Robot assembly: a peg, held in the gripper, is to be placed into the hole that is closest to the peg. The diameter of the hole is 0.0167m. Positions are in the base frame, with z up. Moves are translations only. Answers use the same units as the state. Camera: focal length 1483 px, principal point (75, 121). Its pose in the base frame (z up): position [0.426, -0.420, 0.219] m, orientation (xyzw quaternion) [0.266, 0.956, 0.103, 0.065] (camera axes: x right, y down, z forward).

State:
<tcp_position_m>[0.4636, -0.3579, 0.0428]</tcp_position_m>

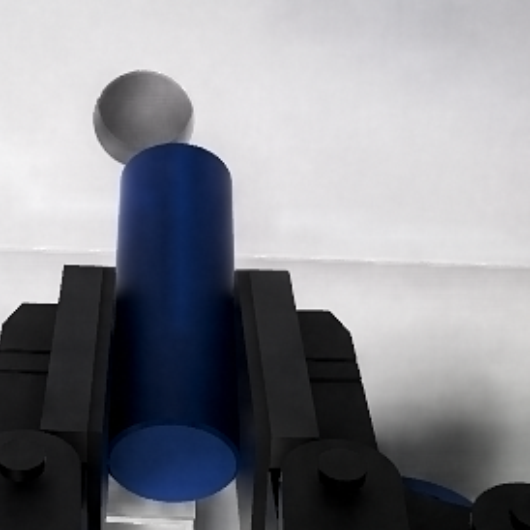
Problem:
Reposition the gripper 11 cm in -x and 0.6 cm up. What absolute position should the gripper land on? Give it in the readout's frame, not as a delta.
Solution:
[0.3536, -0.3579, 0.0488]
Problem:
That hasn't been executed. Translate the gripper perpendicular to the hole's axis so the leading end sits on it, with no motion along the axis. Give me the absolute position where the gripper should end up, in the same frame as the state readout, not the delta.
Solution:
[0.4681, -0.3612, 0.0428]
